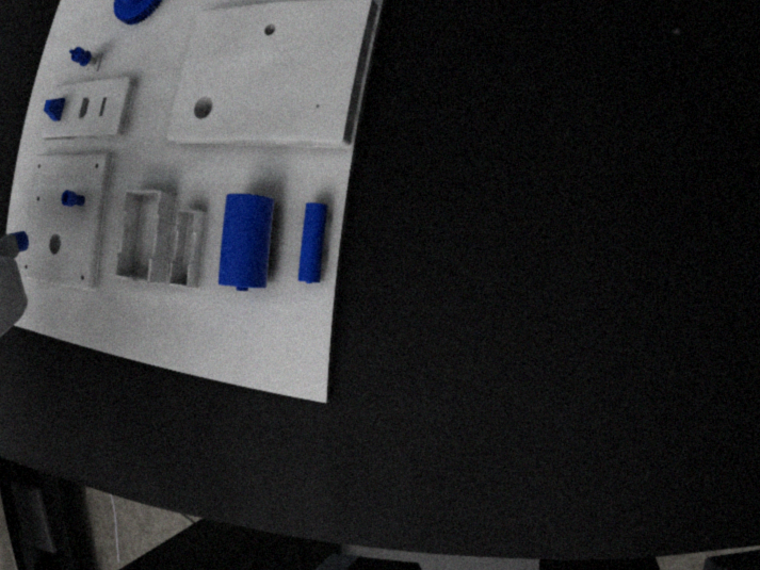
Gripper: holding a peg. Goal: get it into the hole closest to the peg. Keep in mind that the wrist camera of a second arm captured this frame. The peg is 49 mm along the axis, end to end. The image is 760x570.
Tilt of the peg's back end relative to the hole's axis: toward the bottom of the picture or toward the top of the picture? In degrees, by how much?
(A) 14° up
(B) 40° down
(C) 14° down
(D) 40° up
C
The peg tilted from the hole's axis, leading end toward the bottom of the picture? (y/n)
no
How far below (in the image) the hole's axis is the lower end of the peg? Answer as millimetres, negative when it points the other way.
+0.2
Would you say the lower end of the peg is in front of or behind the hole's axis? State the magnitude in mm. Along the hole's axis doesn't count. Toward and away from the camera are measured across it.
behind, 0.3 mm
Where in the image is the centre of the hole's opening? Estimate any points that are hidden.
[54, 243]
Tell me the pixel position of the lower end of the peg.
[24, 240]
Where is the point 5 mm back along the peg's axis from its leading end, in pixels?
[19, 241]
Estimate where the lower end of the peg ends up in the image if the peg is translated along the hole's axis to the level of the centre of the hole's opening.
[54, 244]
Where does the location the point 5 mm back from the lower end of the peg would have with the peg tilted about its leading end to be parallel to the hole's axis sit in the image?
[19, 240]
